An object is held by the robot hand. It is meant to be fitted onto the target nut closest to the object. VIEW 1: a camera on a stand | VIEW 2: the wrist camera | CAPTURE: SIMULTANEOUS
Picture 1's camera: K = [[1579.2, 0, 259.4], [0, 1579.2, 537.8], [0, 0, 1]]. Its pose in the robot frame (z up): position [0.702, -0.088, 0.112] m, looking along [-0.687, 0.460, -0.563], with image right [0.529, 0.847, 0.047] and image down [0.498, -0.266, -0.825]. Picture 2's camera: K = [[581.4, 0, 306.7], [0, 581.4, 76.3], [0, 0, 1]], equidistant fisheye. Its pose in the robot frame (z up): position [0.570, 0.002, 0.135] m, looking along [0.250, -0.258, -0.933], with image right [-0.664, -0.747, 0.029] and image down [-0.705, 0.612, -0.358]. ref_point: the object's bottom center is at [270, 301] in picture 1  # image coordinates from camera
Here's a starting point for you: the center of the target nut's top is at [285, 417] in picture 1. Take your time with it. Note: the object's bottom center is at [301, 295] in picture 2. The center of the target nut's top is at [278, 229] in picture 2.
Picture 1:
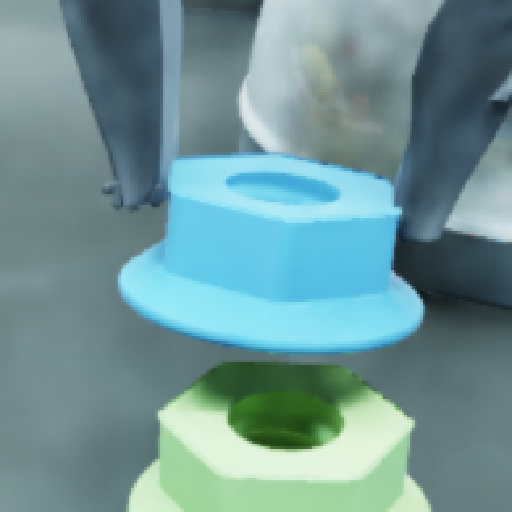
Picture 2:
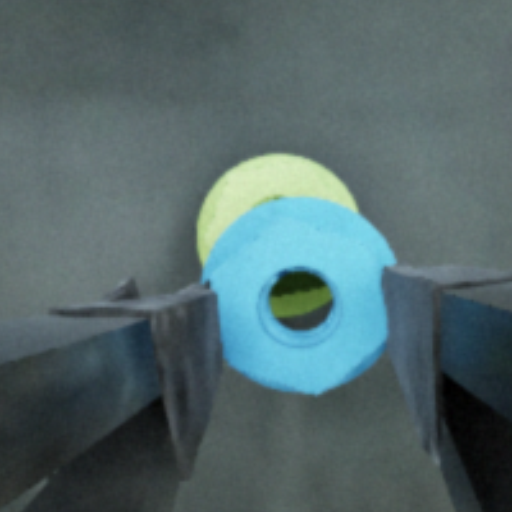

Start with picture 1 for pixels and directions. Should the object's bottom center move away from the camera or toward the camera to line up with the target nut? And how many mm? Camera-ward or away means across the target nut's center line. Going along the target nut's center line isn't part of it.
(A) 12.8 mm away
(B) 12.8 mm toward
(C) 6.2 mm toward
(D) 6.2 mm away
B
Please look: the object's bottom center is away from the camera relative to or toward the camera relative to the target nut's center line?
Away
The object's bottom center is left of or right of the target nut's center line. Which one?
Left
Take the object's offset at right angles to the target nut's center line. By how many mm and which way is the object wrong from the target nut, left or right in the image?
2.4 mm left
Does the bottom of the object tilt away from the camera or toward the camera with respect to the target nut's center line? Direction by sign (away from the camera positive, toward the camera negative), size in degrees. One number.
-7
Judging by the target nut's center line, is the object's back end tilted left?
No
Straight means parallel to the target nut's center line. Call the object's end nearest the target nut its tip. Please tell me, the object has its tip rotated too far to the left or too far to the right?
Too far to the left.
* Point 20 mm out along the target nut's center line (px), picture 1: [296, 245]
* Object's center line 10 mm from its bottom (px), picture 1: [280, 214]
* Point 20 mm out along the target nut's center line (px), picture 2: [275, 215]
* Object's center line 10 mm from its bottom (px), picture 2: [300, 304]
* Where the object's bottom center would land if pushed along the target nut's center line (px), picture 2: [300, 295]
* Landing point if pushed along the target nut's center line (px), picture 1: [267, 360]
